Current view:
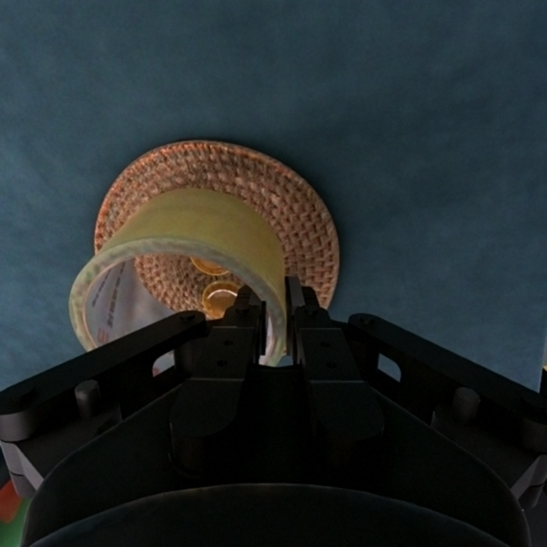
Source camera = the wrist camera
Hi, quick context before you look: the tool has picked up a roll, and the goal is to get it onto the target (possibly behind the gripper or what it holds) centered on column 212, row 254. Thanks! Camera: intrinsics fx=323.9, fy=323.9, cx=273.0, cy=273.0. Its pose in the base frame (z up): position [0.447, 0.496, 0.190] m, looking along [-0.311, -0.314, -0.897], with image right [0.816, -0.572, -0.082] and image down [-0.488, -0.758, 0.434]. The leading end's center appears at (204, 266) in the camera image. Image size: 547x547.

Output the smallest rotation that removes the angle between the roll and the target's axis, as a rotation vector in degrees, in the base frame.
[-9, 1, 0]
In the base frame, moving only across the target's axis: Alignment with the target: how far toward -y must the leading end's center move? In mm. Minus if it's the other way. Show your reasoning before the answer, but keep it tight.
Move to the right ≈ 0.2 mm, along [0.82, -0.57, 0.00]
Move toward the bottom of the picture ≈ -0.1 mm, along [-0.57, -0.82, 0.00]
y: 0.2 × -0.57 + -0.1 × -0.82 = 0.0 mm
Final answer: 0.0
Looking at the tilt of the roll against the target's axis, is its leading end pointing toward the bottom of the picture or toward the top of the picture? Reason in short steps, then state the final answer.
Leading end at (204, 266)
30 mm back along its center line: (192, 300)
If it were straight, that would be at (186, 293)
The difference has a component of 7.4 px toward the bottom of the picture
At about 1.84 px/mm, that's 7.4 / 1.84 = 4.0 mm
Its rear end leans asin(4.0 / 30) = 8° that way, so its leading end points toward the top of the picture
Final answer: up
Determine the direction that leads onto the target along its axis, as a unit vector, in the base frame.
[0.00, 0.00, -1.00]
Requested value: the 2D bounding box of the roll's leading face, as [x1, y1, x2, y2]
[121, 188, 283, 326]
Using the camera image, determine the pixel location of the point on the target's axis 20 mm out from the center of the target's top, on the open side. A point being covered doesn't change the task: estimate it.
(202, 268)
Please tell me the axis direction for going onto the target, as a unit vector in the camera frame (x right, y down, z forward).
[0.08, -0.43, 0.90]
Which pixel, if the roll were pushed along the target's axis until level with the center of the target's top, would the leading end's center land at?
(211, 255)
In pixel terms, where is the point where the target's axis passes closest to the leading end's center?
(204, 266)
